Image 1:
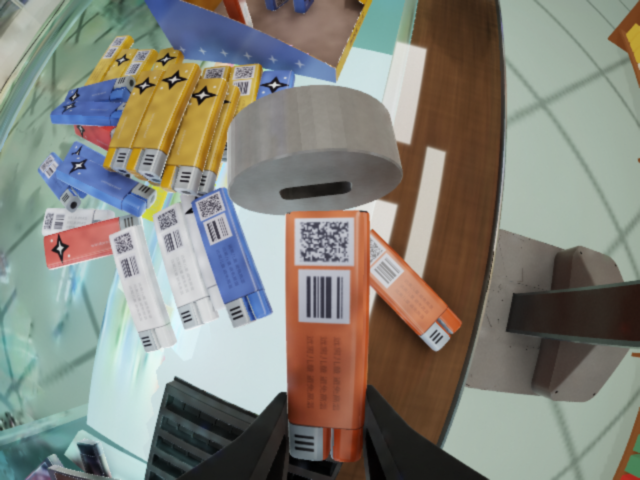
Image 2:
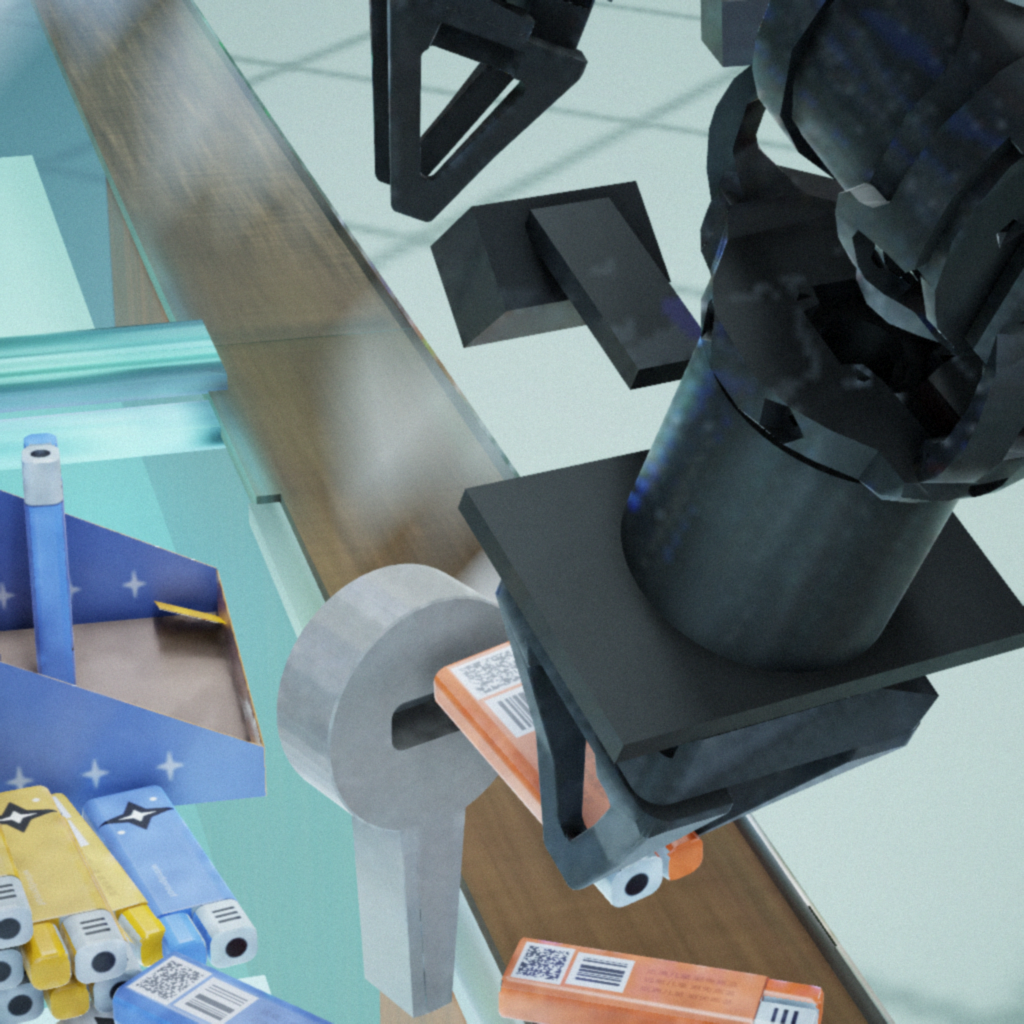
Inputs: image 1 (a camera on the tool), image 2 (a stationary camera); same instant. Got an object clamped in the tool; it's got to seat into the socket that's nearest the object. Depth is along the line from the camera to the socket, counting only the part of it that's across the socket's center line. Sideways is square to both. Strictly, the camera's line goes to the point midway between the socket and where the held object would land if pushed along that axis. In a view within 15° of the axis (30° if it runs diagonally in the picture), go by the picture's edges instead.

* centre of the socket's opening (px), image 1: (316, 190)
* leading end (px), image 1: (327, 212)
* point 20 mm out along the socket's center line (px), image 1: (322, 244)
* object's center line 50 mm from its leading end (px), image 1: (327, 373)
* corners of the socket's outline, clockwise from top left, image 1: (277, 189), (352, 180), (350, 193), (283, 200)
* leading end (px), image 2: (477, 671)
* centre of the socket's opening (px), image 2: (434, 715)
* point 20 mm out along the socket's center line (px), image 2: (482, 747)
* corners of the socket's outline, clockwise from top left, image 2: (391, 707), (477, 677), (476, 724), (391, 754)
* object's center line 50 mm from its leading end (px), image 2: (584, 790)
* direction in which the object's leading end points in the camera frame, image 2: [-0.50, -0.50, 0.70]
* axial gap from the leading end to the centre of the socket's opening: 13.7 mm
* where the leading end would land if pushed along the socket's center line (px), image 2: (444, 650)
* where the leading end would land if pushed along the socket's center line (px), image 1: (322, 171)
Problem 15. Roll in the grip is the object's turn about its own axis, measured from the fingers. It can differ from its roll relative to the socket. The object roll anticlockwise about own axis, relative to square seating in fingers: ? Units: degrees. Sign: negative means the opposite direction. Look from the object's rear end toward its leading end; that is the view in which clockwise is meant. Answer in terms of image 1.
+10
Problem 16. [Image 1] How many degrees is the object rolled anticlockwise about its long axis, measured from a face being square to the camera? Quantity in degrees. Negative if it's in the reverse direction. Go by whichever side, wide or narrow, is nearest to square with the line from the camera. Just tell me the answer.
+10
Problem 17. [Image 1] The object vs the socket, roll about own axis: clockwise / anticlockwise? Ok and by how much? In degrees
anticlockwise, 9°
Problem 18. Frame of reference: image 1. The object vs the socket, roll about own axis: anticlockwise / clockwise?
anticlockwise
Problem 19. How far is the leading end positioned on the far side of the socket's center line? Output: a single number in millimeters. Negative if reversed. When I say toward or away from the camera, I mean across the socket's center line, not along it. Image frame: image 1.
-17.5
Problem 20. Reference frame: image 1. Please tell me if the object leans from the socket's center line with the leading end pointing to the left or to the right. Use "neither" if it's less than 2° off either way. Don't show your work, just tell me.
right
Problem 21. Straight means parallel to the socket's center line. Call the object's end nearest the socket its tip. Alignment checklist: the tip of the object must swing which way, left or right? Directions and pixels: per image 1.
left
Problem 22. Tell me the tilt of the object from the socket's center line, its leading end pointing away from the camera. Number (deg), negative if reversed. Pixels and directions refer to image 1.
-10
